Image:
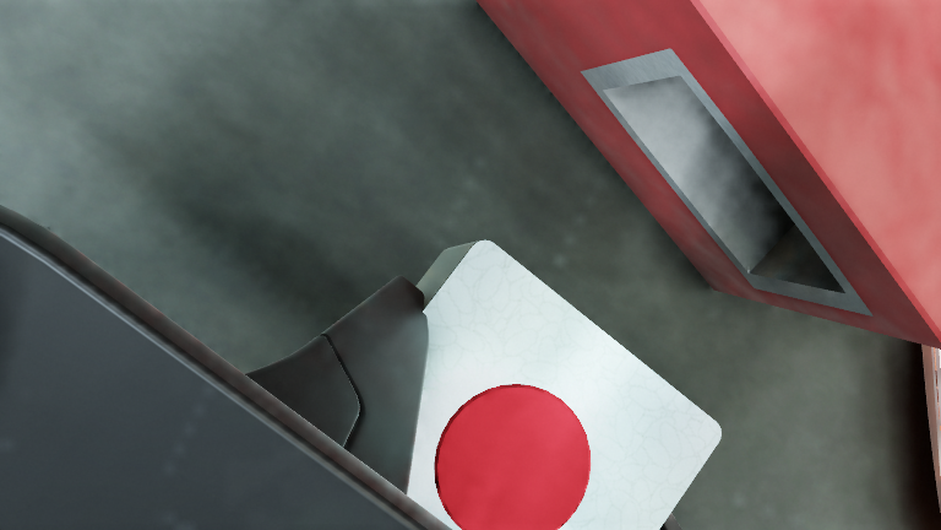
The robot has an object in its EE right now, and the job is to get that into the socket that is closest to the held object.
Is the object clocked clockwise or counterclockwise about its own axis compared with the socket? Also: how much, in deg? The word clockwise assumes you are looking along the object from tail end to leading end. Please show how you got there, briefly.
Across its leading end, its midline runs from [464, 238] to [687, 416]
Matched to the socket, that would run from [470, 238] to [676, 412]
So it's rolled about 9° counterclockwise
So: 9° counterclockwise

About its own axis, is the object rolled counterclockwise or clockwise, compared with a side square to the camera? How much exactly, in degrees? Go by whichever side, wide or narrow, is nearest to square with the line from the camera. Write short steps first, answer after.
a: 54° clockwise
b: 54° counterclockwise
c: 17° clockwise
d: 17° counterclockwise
Across its leading end, its midline runs from [464, 238] to [687, 416]
Square to the camera, that would run from [461, 244] to [702, 419]
So it's rolled about 17° clockwise
So: c

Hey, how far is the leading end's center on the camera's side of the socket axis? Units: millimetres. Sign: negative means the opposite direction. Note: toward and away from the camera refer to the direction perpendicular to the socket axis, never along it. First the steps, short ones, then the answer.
Leading end at [578, 329], socket at [719, 187]
Gap along the axis ≈ 31.3 mm
Pushed straight in, it lands at [740, 162]
Its miss has a component of 32.4 px closer to the camera
Scale that way ≈ 2.91 px/mm
Offset = 32.4 / 2.91 = 11.1 mm
So: 11.1

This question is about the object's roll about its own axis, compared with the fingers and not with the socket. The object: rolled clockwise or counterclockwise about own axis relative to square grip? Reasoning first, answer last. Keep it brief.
Across its leading end, its midline runs from [464, 238] to [687, 416]
Square in the fingers, that would run from [470, 238] to [676, 411]
So it's rolled about 9° counterclockwise
So: counterclockwise

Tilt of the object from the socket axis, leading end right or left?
left

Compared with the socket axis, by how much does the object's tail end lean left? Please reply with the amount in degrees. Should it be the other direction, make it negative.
-8
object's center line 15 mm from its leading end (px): [509, 424]
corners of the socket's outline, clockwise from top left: [601, 90], [682, 75], [848, 294], [747, 273]
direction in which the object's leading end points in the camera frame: [0.60, -0.79, 0.14]
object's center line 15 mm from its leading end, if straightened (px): [497, 413]
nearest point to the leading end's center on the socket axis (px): [571, 339]
